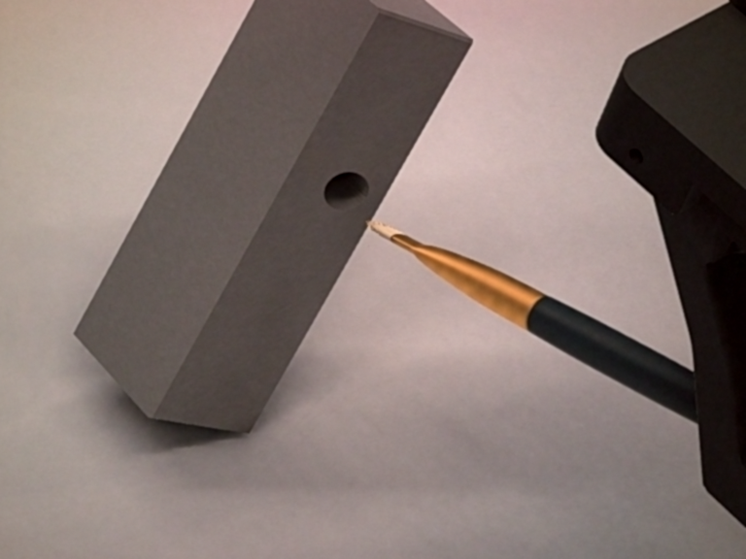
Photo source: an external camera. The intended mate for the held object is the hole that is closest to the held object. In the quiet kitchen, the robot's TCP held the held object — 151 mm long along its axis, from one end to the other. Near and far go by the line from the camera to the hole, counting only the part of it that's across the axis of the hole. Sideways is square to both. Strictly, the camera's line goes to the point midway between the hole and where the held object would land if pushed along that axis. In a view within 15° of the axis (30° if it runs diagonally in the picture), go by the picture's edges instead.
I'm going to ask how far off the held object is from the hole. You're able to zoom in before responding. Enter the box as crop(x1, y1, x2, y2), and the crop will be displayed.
crop(230, 90, 480, 340)
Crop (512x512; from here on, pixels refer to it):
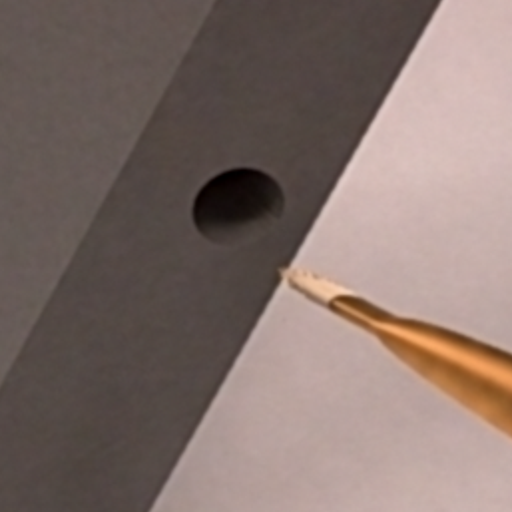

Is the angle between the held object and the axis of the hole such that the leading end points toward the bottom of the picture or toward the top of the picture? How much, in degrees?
Down, 12 degrees

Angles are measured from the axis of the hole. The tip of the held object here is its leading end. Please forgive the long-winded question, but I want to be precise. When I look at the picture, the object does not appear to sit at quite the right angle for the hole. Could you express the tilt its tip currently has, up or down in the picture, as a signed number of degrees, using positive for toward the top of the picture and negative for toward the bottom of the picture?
-12°

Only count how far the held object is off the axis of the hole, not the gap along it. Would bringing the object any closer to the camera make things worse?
Yes

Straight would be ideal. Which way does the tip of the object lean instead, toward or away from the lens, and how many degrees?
Toward the lens, 5°

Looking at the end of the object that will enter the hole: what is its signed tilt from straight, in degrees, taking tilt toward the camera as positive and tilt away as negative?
5°
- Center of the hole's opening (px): (238, 207)
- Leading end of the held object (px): (285, 272)
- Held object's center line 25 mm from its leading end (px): (487, 380)
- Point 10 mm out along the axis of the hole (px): (297, 261)
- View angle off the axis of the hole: 49 degrees
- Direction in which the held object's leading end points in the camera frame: [-0.72, -0.40, 0.56]
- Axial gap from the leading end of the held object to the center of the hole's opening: 0.0131 m
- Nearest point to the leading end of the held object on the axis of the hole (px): (316, 279)
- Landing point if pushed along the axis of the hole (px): (208, 200)
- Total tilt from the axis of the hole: 13 degrees
